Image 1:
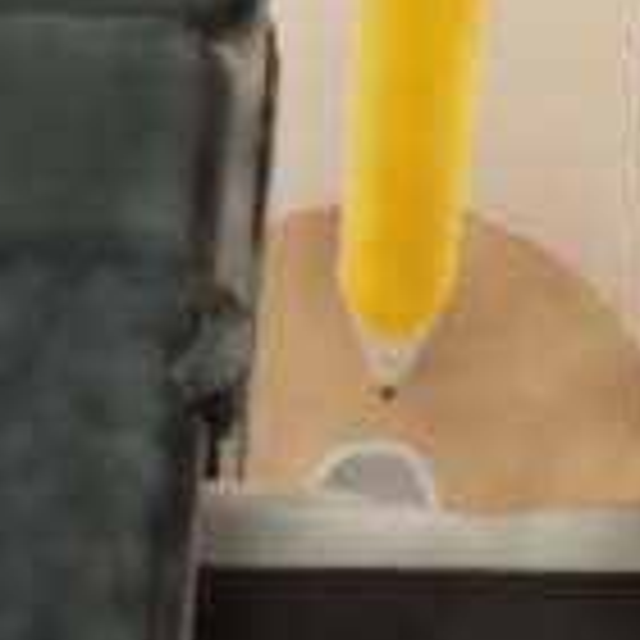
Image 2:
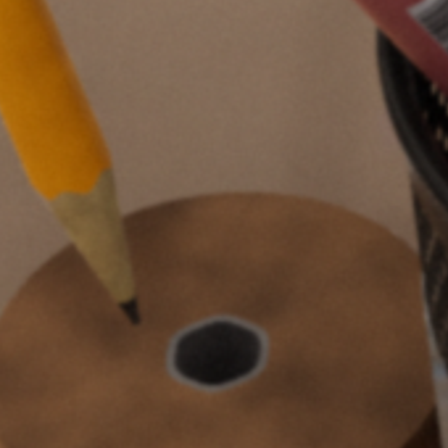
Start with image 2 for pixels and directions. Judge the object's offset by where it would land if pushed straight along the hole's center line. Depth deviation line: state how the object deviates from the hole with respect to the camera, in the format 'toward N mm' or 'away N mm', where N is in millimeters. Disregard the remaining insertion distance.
away 2.4 mm

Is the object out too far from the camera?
Yes

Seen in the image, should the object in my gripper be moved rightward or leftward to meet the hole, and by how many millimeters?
Rightward, 6.6 mm

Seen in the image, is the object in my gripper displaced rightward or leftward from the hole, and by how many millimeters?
Leftward, 6.6 mm

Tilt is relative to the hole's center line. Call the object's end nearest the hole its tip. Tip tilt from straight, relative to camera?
5° toward the camera.

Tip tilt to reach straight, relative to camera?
5° away from the camera.

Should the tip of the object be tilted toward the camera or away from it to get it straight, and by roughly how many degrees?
Away from the camera, 5°

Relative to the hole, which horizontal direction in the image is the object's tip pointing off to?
Right

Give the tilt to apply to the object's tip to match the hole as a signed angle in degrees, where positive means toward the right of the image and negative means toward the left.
-10°
